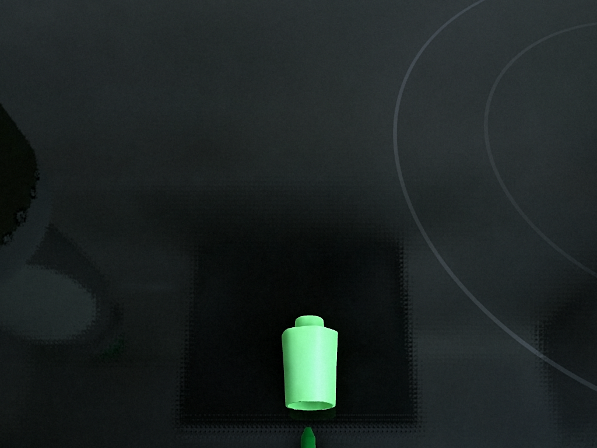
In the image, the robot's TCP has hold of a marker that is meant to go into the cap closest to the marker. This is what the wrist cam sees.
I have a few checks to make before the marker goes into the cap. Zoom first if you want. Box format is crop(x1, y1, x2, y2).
crop(270, 348, 370, 448)
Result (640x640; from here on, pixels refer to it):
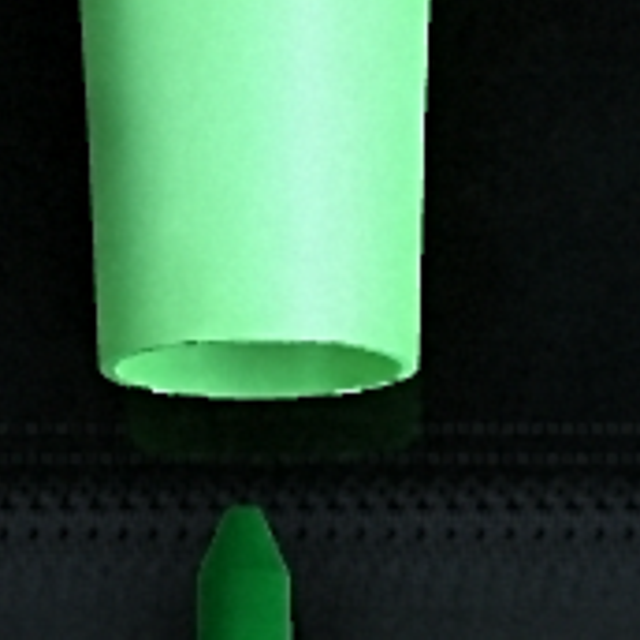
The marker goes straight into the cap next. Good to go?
Yes. It's lined up and straight, so guide it straight in.
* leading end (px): (243, 507)
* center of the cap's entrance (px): (258, 370)
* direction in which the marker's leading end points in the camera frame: [0.00, -0.86, 0.51]
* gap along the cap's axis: 6.6 mm
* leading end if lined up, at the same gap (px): (260, 513)
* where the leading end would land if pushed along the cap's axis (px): (241, 362)
